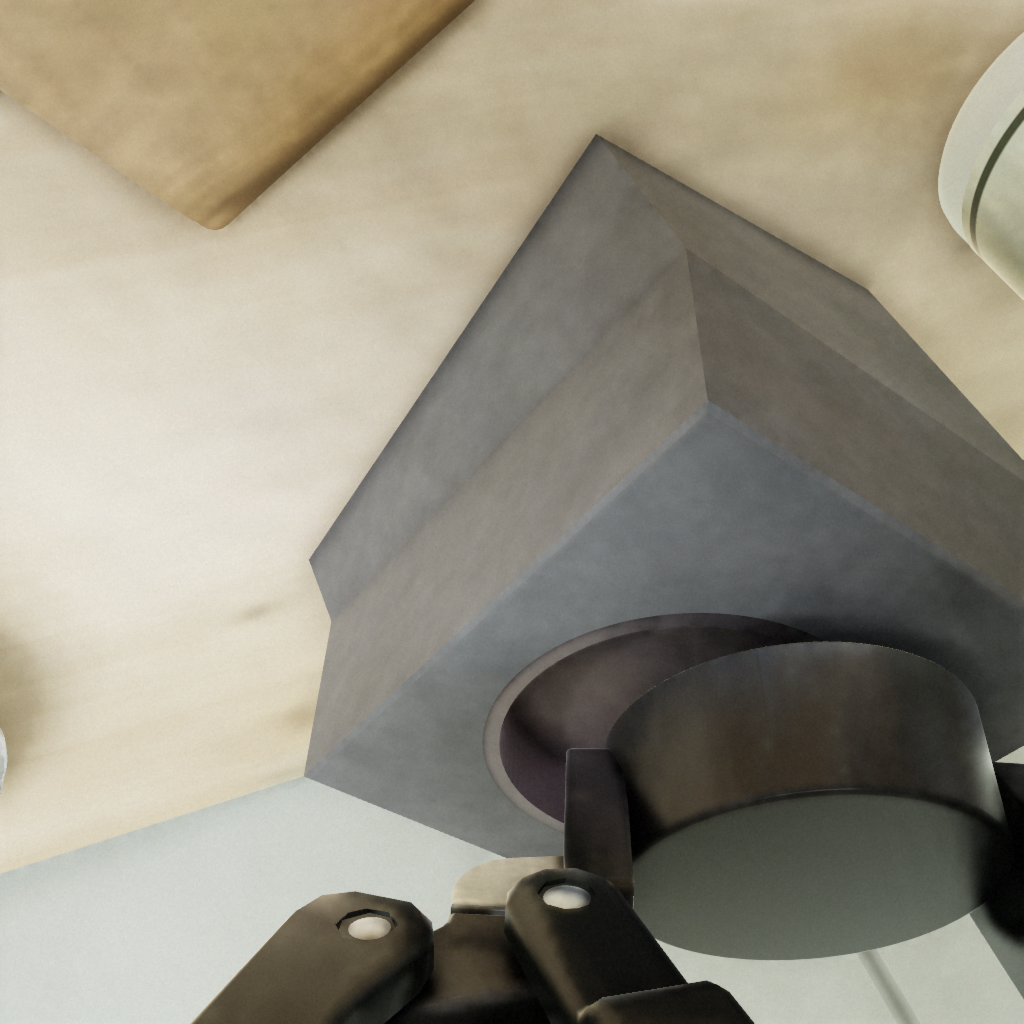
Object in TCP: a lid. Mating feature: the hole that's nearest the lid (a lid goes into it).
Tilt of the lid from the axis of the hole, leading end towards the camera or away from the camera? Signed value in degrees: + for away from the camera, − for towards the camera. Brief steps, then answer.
If it were straight, the lid would be seen about 55° from end-on
It's seen about 60° from end-on
Its back end leans 60 - 55 = 5° away from the camera, so its leading end points towards the camera
Answer: -5

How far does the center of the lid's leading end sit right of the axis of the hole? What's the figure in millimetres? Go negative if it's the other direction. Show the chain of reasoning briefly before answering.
Leading end at [786, 746], hole at [679, 745]
Gap along the axis ≈ 5.8 mm
Pushed straight in, it lands at [780, 712]
Its miss has a component of 105.1 px right
Scale that way ≈ 7.2 px/mm
Offset = 105.1 / 7.2 = 14.6 mm
Answer: 14.6

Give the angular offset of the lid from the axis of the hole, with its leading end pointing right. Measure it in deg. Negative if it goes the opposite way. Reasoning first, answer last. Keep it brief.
Leading end at [786, 746]
20 mm back along its center line: [810, 888]
If it were straight, that would be at [808, 881]
The difference has a component of 1.7 px right
At about 8.29 px/mm, that's 1.7 / 8.29 = 0.2 mm
Its back end leans asin(0.2 / 20) = 1° that way, so its leading end points left
Answer: -1

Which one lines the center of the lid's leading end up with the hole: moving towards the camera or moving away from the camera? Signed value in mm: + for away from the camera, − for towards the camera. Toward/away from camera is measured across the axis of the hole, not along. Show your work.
Leading end at [786, 746], hole at [679, 745]
Gap along the axis ≈ 5.8 mm
Pushed straight in, it lands at [780, 712]
Its miss has a component of 24.0 px towards the camera
Scale that way ≈ 4.25 px/mm
Offset = 24.0 / 4.25 = 5.6 mm
Answer: 5.6

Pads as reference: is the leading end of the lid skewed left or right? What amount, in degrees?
left, 2°

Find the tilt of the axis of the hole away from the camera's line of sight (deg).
55°

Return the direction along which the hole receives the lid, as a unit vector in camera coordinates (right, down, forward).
[0.03, -0.69, 0.72]

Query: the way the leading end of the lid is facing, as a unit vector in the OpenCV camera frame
[0.00, -0.75, 0.66]
